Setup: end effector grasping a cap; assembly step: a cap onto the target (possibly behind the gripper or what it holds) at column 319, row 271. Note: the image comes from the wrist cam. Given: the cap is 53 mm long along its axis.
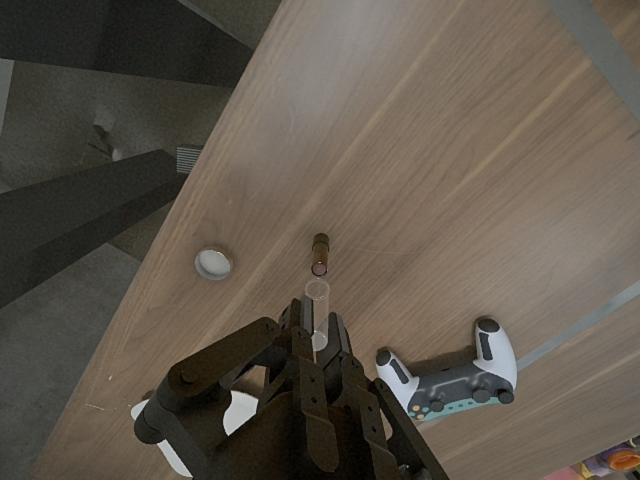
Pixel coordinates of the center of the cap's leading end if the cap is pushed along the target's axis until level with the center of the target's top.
(319, 264)
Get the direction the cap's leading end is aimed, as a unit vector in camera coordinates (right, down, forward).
[0.04, -0.45, 0.89]
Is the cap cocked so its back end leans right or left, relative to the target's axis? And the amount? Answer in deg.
left, 0.4 deg
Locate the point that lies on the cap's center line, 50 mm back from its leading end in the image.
(313, 338)
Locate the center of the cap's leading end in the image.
(317, 288)
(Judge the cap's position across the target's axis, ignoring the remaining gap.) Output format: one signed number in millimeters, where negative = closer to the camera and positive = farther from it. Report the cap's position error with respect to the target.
-7.0
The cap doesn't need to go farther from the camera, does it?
Yes, it does.
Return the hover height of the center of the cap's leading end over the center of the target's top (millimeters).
33.8 mm
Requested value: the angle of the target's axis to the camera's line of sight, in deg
32.8 deg
